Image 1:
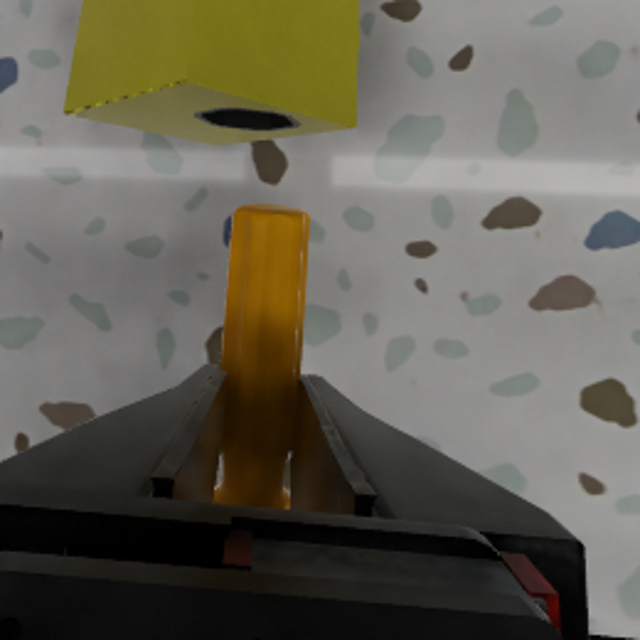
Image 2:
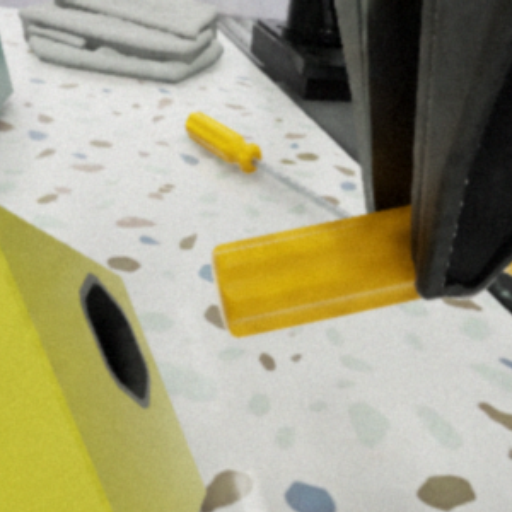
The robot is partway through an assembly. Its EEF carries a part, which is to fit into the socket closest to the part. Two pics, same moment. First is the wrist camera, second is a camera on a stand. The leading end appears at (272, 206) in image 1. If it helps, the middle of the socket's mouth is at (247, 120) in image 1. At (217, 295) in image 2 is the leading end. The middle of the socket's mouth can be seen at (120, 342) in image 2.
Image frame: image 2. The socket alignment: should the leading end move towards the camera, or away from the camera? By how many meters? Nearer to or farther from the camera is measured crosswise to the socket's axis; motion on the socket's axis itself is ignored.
towards, 0.0075 m
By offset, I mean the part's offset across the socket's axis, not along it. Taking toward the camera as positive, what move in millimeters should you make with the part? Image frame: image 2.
7.5 mm
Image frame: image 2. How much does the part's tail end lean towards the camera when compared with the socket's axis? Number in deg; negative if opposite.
-5
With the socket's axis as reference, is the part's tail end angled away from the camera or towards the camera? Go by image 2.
away
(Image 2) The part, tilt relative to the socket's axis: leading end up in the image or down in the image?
up
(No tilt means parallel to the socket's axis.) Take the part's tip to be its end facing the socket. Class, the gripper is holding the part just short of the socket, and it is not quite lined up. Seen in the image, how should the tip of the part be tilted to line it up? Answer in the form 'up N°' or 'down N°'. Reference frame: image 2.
down 9°
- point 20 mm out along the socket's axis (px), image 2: (223, 301)
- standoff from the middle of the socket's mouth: 0.0192 m
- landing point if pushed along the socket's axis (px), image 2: (126, 330)
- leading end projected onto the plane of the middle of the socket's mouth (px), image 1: (277, 124)
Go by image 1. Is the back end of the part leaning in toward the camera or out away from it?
away
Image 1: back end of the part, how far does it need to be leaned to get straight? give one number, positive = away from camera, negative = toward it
-11°
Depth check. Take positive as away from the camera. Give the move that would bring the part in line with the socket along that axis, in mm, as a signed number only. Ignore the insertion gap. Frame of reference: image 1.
-2.7
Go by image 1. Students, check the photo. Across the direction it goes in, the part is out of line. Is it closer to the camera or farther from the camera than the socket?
Farther
